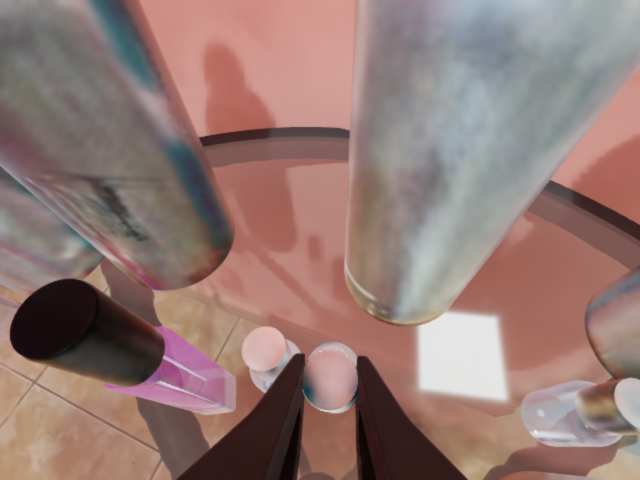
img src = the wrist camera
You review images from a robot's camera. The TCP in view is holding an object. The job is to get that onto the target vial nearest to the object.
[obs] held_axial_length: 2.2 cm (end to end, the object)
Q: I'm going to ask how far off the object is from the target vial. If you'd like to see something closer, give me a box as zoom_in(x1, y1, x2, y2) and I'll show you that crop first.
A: zoom_in(250, 320, 390, 460)
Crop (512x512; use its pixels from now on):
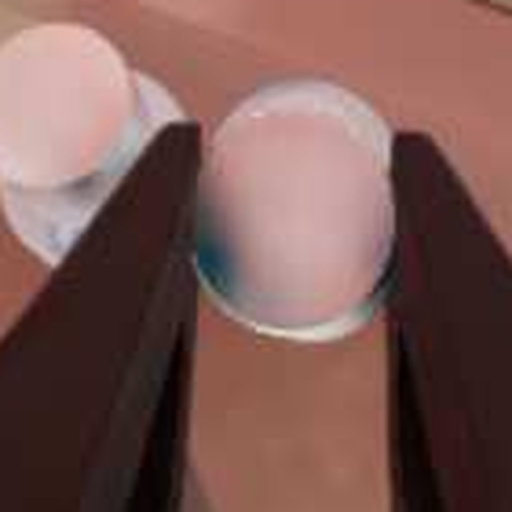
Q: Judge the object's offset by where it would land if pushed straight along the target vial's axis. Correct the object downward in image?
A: No
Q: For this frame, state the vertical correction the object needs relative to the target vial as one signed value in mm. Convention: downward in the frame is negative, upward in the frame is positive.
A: +11 mm
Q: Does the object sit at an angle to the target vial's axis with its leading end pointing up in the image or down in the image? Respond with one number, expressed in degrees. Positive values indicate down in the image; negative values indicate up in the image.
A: -3
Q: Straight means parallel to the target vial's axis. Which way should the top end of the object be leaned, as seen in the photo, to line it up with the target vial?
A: Right
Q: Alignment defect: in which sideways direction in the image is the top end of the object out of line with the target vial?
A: Left
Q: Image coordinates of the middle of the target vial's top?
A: (302, 148)
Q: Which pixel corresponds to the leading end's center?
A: (311, 242)
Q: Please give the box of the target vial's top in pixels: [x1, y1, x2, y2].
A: [244, 89, 361, 211]
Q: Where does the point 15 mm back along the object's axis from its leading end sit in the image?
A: (298, 225)
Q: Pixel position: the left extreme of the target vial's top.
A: (243, 149)
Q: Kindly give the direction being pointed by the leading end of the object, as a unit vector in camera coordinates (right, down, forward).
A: [0.11, 0.46, 0.88]
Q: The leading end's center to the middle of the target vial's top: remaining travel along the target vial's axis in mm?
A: Can't tell exactly when looking along the axis: probably 0 to 14 mm. A look from the side would help.
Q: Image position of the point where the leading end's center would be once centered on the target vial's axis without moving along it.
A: (301, 125)
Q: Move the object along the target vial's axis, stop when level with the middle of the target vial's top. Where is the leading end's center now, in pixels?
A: (312, 258)
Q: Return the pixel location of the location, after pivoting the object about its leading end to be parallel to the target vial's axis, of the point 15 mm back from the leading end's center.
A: (310, 215)
